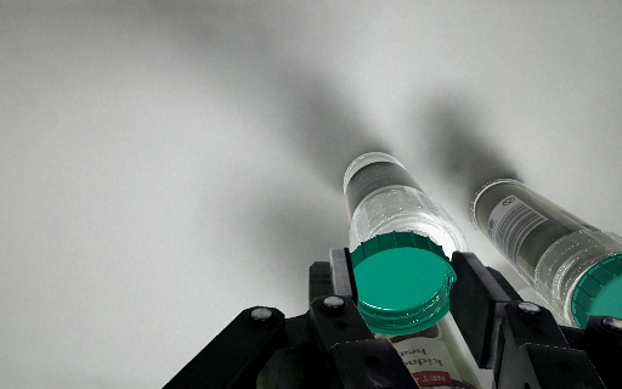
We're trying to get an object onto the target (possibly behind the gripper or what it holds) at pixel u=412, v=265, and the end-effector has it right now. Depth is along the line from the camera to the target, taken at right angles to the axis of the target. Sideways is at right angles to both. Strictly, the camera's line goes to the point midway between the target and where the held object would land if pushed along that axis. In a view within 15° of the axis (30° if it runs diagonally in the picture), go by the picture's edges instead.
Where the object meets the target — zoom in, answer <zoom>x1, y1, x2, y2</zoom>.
<zoom>230, 119, 500, 389</zoom>
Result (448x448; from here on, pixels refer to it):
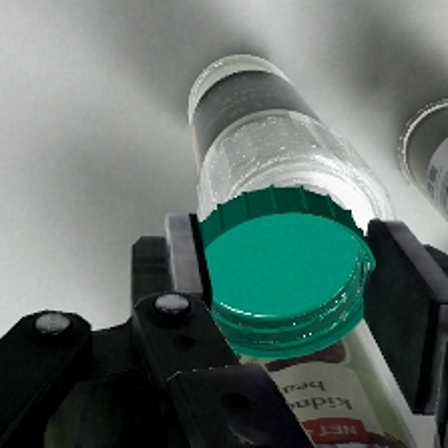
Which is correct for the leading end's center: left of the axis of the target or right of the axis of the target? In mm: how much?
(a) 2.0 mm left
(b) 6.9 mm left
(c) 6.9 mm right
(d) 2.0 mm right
b
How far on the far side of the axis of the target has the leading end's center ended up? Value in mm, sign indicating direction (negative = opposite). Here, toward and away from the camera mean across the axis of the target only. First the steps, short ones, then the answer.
Leading end at (273, 253), target at (302, 242)
Gap along the axis ≈ 13.0 mm
Pushed straight on, it lands at (265, 229)
Its miss has a component of 24.4 px closer to the camera
Scale that way ≈ 3.86 px/mm
Offset = 24.4 / 3.86 = 6.3 mm
Answer: -6.3
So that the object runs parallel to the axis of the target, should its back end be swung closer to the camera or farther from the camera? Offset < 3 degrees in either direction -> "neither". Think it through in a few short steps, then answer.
Leading end at (273, 253)
10 mm back along its center line: (280, 284)
If it were straight, that would be at (281, 274)
The difference has a component of 10.4 px farther from the camera
At about 4.32 px/mm, that's 10.4 / 4.32 = 2.4 mm
Its back end leans asin(2.4 / 10) = 14° that way, so its leading end points closer to the camera
Answer: Closer
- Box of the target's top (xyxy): [223, 168, 380, 312]
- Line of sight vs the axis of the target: 27 degrees
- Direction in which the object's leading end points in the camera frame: [0.02, -0.52, 0.86]
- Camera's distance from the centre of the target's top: 19.1 cm
